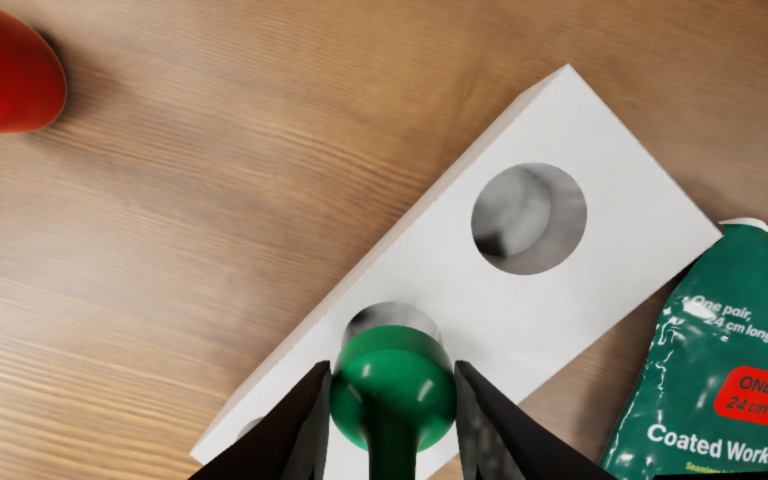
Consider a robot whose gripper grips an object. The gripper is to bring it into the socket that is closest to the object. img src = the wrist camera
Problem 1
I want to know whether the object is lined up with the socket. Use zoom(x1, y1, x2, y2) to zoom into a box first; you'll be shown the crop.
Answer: zoom(260, 150, 590, 480)
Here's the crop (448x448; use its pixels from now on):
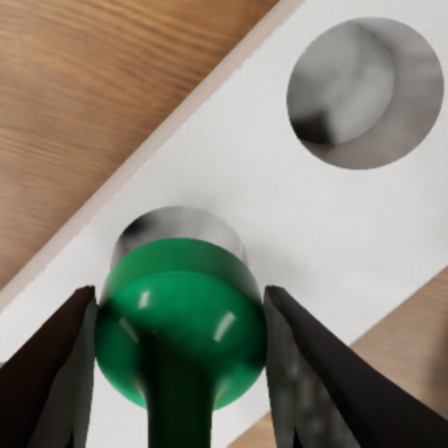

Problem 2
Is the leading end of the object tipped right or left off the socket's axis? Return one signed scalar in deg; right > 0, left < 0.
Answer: -0.6

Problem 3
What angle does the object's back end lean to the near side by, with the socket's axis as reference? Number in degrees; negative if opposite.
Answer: -6.0

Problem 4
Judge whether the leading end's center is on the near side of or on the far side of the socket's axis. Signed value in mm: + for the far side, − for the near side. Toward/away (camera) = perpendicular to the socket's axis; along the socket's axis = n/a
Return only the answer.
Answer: -1.7

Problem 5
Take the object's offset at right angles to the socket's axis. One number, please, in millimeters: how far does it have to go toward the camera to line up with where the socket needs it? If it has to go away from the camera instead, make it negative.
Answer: -1.7 mm
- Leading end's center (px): (180, 307)
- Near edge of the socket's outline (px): (180, 205)
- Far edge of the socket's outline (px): (178, 332)
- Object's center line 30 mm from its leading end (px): (180, 420)
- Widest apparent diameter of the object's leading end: 161 px
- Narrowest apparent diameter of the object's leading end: 132 px
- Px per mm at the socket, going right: 3.3
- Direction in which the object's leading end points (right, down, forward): [0.03, -0.31, 0.95]
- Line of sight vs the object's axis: 40.9°
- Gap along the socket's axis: 19.8 mm
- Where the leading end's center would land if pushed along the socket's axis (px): (181, 265)
